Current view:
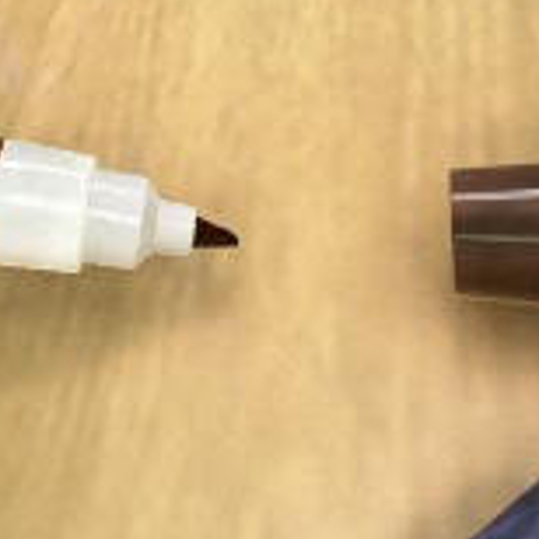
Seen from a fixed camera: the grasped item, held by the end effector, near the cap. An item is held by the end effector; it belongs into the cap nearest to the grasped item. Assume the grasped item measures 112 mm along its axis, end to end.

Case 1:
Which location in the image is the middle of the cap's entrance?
(452, 232)
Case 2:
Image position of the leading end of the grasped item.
(240, 240)
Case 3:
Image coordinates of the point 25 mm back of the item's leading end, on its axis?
(56, 210)
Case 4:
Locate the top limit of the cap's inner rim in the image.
(449, 174)
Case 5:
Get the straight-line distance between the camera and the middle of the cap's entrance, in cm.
14.2 cm
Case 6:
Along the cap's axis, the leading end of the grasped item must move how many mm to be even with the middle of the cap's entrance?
26.4 mm
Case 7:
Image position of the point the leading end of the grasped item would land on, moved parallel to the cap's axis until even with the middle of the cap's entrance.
(452, 246)
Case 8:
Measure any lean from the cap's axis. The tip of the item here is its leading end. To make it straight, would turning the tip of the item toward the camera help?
Yes
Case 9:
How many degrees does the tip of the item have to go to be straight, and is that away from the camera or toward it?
17°, toward the camera
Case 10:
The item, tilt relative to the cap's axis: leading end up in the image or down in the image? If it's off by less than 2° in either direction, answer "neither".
Down
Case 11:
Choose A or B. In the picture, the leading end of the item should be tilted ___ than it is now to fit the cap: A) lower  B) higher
B
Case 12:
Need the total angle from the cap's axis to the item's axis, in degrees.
19°
